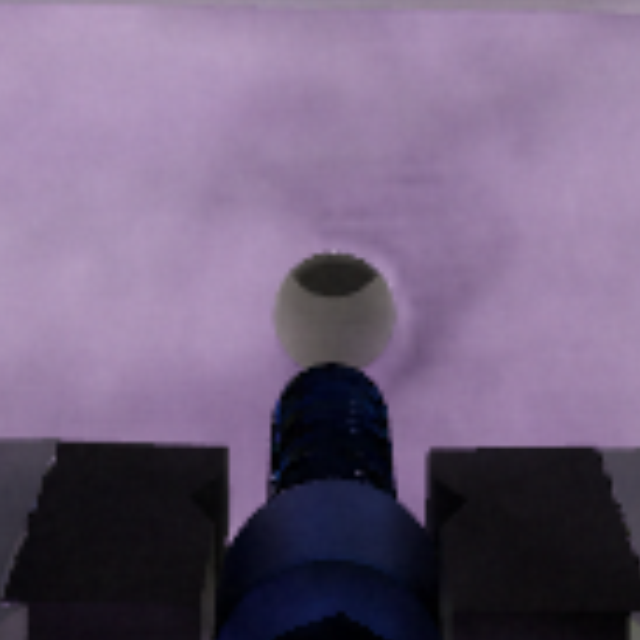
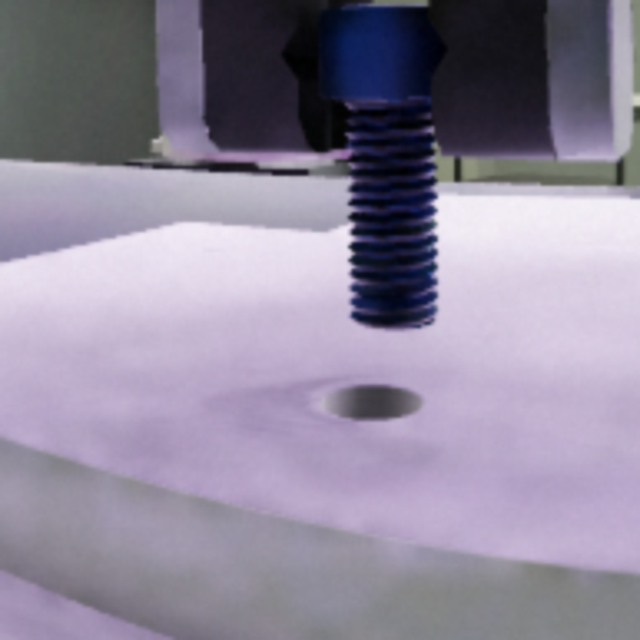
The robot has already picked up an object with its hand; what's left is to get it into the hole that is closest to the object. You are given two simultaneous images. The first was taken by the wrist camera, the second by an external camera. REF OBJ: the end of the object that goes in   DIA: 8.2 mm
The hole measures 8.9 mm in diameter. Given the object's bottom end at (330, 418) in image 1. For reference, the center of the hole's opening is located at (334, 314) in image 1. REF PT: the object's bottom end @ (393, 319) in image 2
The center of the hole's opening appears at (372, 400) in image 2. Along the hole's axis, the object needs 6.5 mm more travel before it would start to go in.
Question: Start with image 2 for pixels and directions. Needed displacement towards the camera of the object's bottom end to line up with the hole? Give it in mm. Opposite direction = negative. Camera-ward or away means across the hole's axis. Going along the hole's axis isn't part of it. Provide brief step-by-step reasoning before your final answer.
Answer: Image 2: leading end at (393, 319), hole at (372, 400)
Image 1: leading end at (330, 418), hole at (334, 314)
Let g be the gap along the axis, d the offset away from image 2's camera, and s the offset to the right in image 2
s ≈ 1.8 mm
In image 2 it looks 7.5 mm out along the axis: 0.94 g + 0.35 d = 7.5
In image 1 it looks 6.6 mm out along the axis: 0.4 g + 0.86 d + 0.31 s = 6.6
Solving: g = 6.5 mm, d = 4.0 mm
=> 4.0
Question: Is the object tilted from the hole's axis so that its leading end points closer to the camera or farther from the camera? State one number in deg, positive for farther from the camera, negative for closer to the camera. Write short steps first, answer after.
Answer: If it were straight, the object would be seen about 75° from end-on
It's seen about 74° from end-on
Its rear end leans 75 - 74 = 1° closer to the camera, so its leading end points farther from the camera
=> 1
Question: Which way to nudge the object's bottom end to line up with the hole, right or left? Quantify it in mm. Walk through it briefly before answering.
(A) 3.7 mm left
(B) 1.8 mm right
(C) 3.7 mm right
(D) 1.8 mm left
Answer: Leading end at (393, 319), hole at (372, 400)
Gap along the axis ≈ 6.5 mm
Pushed straight in, it lands at (392, 386)
Its miss has a component of 20.2 px right
Scale that way ≈ 11.05 px/mm
Offset = 20.2 / 11.05 = 1.8 mm
=> D
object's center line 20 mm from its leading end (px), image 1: (328, 597)
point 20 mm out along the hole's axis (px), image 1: (335, 459)
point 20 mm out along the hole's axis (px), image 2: (373, 177)
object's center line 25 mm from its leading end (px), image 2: (393, 43)
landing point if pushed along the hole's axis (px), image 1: (330, 373)
